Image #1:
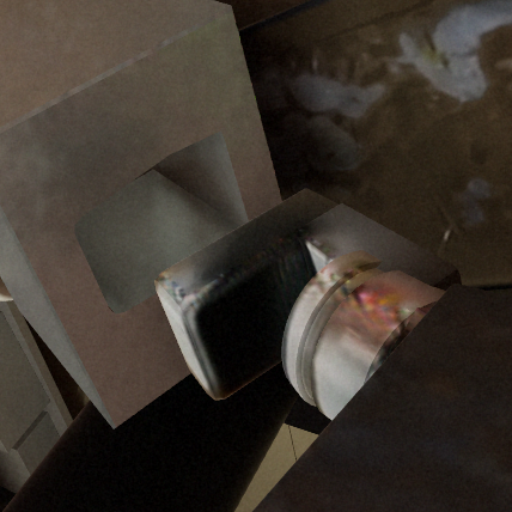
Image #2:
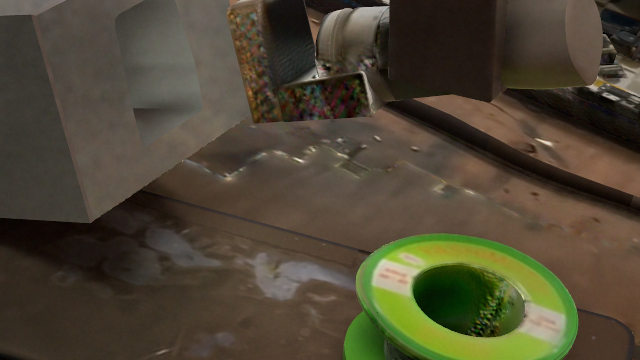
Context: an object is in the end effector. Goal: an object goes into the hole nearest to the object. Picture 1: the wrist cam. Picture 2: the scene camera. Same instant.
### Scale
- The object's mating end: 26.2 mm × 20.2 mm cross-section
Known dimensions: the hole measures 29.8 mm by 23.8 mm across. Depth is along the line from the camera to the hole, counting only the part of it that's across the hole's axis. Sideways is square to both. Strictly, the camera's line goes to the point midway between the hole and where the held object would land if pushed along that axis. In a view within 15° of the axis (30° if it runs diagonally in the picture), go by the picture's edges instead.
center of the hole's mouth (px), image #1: (167, 225)
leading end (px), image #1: (243, 278)
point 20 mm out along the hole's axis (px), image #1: (236, 276)
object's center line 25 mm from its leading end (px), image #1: (356, 363)
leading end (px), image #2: (254, 53)
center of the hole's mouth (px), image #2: (159, 65)
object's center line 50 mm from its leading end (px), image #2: (464, 31)
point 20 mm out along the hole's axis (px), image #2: (230, 64)
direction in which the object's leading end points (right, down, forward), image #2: [-0.85, 0.05, 0.52]
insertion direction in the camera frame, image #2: [-0.82, -0.03, 0.57]
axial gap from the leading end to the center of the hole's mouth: 24.6 mm
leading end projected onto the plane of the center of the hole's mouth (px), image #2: (166, 55)
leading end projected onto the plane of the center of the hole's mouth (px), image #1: (156, 214)

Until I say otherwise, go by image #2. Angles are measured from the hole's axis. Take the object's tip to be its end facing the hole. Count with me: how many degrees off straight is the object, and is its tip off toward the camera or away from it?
4 degrees, toward the camera.

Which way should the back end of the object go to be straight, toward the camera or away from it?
Toward the camera, by 4°.

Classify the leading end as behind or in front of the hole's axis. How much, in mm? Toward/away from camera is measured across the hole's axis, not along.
behind, 2.5 mm

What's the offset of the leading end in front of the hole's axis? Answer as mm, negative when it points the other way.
-2.5

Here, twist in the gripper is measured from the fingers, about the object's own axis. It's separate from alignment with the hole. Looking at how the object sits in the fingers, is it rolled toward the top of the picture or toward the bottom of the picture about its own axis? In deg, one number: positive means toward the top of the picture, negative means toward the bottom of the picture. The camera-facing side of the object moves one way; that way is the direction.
+1

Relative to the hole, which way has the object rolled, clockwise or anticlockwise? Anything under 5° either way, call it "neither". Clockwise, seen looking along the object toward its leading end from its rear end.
neither

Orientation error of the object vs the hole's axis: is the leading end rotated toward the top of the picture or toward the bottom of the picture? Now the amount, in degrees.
down, 4°

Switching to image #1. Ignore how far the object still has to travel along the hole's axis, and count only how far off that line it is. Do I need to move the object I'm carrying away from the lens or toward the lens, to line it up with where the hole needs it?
I need to move it away from the lens.
